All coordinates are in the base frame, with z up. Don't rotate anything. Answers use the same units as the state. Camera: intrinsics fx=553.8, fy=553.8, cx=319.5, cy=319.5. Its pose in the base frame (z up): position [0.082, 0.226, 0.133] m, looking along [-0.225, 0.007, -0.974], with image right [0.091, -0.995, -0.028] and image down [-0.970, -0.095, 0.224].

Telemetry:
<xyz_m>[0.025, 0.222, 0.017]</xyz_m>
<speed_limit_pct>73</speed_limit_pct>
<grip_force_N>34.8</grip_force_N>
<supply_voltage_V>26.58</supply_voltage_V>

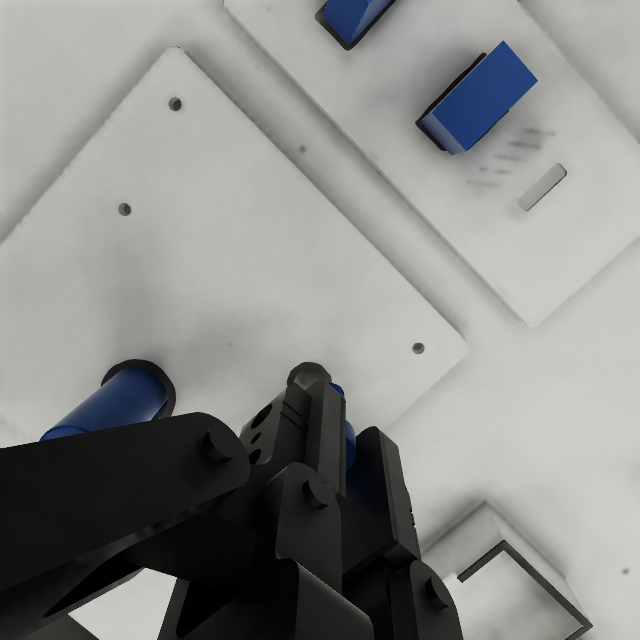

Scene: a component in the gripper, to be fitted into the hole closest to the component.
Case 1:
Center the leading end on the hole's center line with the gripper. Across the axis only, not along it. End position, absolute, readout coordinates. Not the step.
[0.025, 0.228, 0.017]
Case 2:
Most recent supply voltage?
26.58 V
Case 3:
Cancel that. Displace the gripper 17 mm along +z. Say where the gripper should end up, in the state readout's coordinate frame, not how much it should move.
[0.025, 0.222, 0.034]
